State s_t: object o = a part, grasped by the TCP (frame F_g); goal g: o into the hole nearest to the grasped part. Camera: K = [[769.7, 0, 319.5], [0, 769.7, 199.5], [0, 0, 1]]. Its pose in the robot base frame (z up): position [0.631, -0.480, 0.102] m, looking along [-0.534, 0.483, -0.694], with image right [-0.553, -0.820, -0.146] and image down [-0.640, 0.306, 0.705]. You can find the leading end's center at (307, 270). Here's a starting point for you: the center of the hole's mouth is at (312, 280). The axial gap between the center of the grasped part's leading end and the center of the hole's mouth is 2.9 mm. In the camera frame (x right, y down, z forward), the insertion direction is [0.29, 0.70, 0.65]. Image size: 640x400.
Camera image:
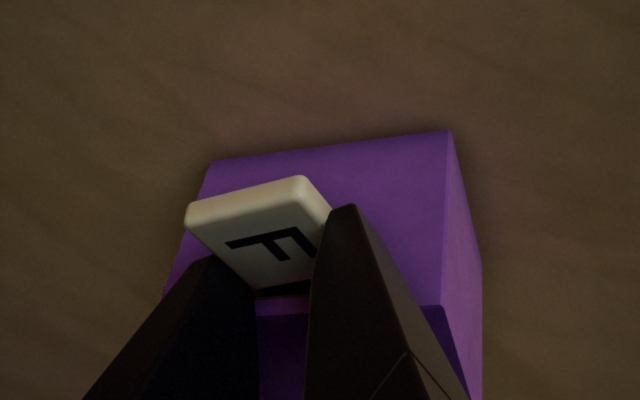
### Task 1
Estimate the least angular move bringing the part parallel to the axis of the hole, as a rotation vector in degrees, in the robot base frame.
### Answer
[3, 9, -10]

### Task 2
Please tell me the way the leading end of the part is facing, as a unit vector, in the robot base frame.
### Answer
[-0.98, 0.13, -0.16]

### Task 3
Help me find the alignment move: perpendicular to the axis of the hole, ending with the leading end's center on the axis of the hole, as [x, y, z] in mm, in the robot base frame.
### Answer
[0.1, 0.3, -0.4]

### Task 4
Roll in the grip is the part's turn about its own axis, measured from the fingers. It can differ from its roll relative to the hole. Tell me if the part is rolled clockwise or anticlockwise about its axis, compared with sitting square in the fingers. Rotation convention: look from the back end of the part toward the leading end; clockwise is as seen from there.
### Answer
clockwise

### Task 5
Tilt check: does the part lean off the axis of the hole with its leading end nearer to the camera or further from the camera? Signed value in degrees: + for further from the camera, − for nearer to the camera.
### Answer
3

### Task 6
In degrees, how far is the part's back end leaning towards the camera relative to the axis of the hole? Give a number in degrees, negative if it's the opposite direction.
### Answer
3

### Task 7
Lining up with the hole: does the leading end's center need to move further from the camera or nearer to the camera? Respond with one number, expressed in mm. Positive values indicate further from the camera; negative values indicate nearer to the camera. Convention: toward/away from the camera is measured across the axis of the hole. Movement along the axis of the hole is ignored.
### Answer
0.5

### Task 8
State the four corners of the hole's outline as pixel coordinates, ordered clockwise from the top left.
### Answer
(255, 273), (377, 263), (373, 289), (249, 298)

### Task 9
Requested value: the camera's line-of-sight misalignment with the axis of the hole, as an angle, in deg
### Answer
44°

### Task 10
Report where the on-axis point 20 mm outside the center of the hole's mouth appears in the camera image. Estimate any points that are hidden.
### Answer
(267, 184)

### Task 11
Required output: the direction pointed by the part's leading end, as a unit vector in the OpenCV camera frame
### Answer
[0.46, 0.56, 0.69]

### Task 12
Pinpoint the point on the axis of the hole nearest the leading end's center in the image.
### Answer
(306, 268)

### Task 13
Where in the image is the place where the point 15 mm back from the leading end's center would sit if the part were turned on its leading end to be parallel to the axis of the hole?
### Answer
(274, 197)

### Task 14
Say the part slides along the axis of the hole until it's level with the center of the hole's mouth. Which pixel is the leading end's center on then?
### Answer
(313, 282)

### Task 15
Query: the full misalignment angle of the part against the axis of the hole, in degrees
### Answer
13°
